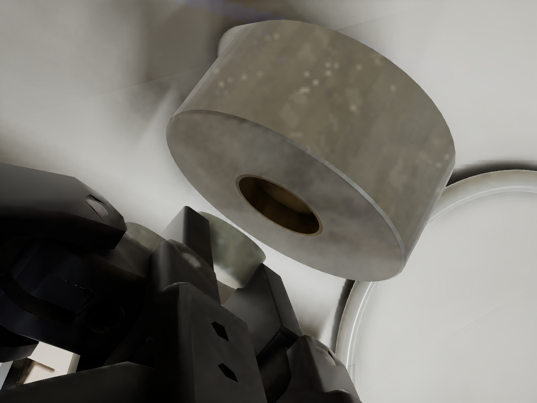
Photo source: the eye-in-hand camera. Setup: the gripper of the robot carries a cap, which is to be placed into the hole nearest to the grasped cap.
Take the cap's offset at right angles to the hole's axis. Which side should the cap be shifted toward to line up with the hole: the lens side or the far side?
the lens side
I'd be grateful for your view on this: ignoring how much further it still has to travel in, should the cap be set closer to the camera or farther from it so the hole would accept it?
closer
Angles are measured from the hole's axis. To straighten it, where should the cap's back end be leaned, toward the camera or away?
It should be leaned toward the camera.
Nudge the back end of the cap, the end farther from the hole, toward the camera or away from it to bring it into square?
Toward the camera
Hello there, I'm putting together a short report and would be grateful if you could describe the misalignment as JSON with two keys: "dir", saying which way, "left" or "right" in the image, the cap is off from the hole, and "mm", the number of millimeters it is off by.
{"dir": "left", "mm": 6.3}
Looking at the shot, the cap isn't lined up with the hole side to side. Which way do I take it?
Right
